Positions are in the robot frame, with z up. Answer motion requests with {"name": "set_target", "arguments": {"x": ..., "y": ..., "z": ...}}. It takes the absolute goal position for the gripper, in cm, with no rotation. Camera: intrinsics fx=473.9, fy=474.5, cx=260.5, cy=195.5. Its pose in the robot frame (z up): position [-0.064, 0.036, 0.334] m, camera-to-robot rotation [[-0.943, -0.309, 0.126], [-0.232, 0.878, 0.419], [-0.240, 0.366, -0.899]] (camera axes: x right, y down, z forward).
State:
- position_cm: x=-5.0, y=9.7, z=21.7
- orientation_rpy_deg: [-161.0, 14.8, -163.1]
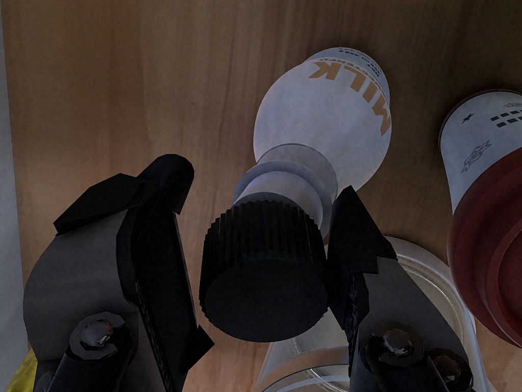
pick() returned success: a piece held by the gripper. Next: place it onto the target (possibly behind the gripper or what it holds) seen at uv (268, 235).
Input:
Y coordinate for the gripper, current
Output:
9.7

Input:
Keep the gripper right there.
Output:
{"name": "set_target", "arguments": {"x": -5.0, "y": 9.7, "z": 21.7}}

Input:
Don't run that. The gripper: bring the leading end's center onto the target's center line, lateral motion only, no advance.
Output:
{"name": "set_target", "arguments": {"x": -5.0, "y": 9.7, "z": 21.7}}
